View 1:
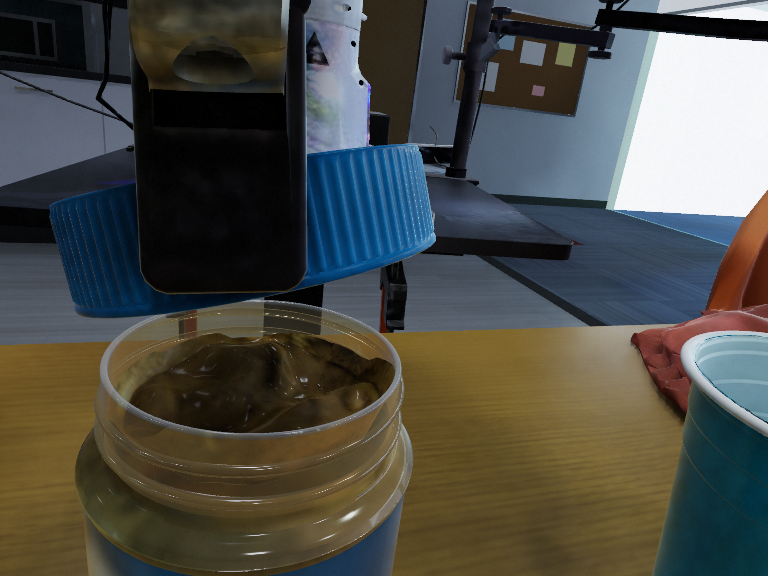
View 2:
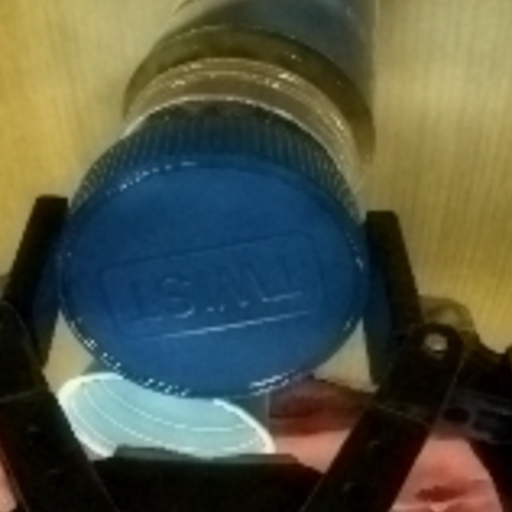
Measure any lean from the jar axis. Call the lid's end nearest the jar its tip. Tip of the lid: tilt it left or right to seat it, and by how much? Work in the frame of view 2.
Right by 8°

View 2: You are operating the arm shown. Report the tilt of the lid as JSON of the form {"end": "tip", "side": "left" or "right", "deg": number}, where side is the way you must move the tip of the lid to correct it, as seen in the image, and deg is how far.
{"end": "tip", "side": "right", "deg": 8}

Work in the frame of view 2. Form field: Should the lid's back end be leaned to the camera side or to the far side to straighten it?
The back end should be leaned 16° to the far side.

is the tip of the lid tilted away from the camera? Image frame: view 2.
yes

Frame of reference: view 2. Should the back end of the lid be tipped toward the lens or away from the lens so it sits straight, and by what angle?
Away from the lens, 16°
